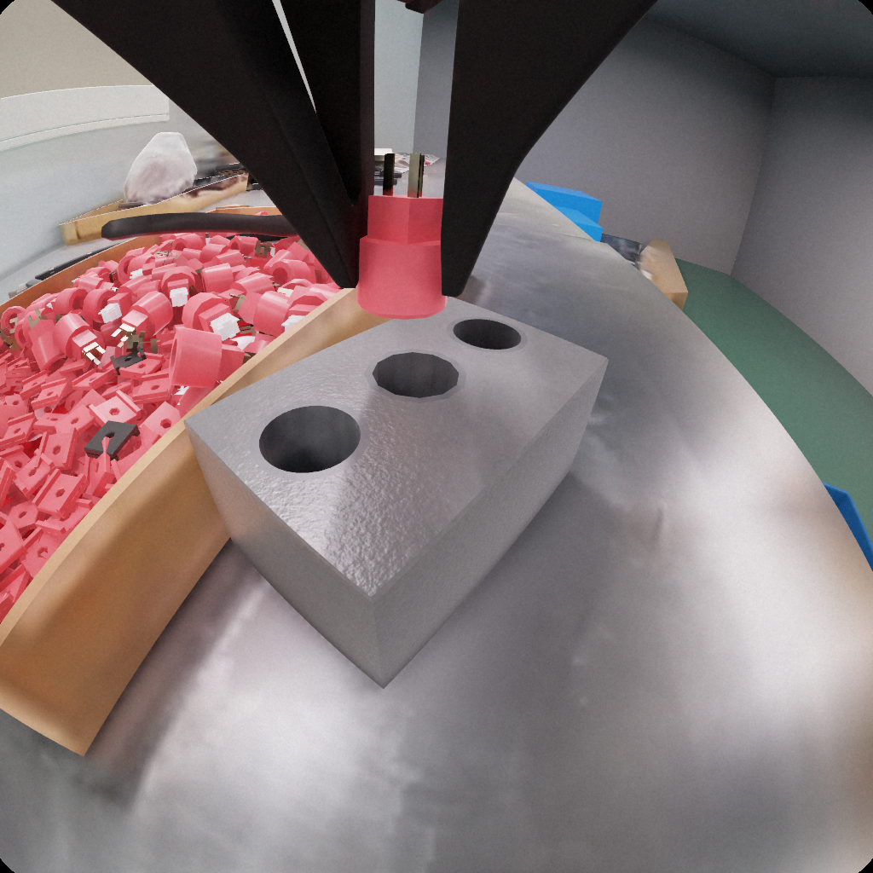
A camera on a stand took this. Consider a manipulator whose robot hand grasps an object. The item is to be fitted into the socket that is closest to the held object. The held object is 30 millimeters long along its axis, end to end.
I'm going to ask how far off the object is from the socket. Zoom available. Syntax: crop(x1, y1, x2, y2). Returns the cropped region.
crop(270, 110, 630, 470)
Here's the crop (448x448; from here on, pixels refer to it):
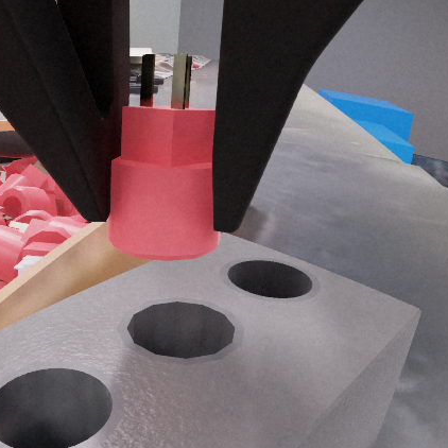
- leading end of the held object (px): (163, 244)
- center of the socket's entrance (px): (181, 327)
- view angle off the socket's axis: 59 degrees
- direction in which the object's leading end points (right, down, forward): [-0.07, 0.82, 0.57]
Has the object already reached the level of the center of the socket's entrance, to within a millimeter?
no
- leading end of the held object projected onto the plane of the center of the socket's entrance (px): (161, 320)
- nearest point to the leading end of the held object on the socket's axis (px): (185, 250)
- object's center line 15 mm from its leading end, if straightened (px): (167, 151)
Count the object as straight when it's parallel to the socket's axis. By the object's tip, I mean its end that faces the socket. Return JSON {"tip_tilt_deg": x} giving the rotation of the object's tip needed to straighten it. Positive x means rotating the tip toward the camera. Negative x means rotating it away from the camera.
{"tip_tilt_deg": -5}
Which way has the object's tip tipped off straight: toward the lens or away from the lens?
Toward the lens, by 5°.
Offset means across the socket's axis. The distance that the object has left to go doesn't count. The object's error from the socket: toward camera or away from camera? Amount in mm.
Away from camera, 2 mm.
